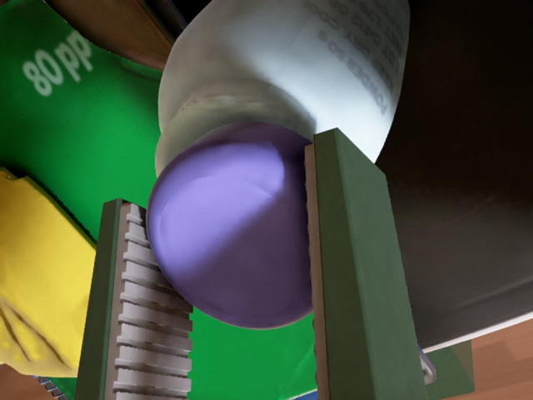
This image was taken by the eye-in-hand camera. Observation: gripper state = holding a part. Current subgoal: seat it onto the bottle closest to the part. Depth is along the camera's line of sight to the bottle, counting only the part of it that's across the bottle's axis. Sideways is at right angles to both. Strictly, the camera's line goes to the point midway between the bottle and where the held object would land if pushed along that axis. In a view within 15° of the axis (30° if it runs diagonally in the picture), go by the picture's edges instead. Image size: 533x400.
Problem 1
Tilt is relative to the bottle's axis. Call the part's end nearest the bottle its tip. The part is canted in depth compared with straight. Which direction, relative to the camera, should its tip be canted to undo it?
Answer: Toward the camera
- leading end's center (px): (261, 213)
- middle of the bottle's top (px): (231, 178)
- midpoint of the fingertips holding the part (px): (239, 197)
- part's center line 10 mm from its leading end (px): (244, 233)
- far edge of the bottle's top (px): (203, 235)
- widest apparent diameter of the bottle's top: 165 px
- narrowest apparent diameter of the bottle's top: 136 px
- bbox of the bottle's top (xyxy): [154, 100, 313, 245]
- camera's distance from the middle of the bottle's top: 13.6 cm
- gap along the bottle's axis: 7.3 mm
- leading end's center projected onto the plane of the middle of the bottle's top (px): (269, 196)
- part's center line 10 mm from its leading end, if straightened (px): (249, 238)
